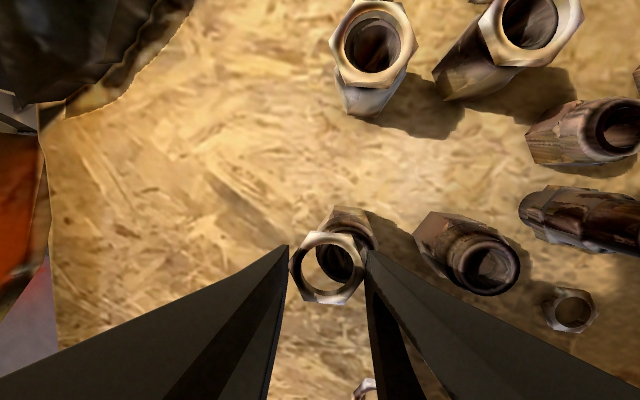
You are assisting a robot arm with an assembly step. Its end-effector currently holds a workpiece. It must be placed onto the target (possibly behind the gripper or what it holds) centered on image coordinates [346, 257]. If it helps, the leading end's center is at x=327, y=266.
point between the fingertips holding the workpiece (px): x=327, y=262
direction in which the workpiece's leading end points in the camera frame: [0.00, -0.10, 0.99]
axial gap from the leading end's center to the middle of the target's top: 3 mm
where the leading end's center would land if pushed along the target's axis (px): x=327, y=263
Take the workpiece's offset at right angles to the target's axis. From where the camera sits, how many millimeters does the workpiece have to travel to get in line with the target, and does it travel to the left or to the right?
7 mm, to the right
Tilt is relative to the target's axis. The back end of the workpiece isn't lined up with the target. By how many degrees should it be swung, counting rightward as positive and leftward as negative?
-5.0°
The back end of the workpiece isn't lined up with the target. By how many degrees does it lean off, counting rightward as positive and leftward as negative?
+5.0°
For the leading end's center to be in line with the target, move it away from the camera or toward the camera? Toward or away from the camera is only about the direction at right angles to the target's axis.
toward
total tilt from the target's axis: 5.1°
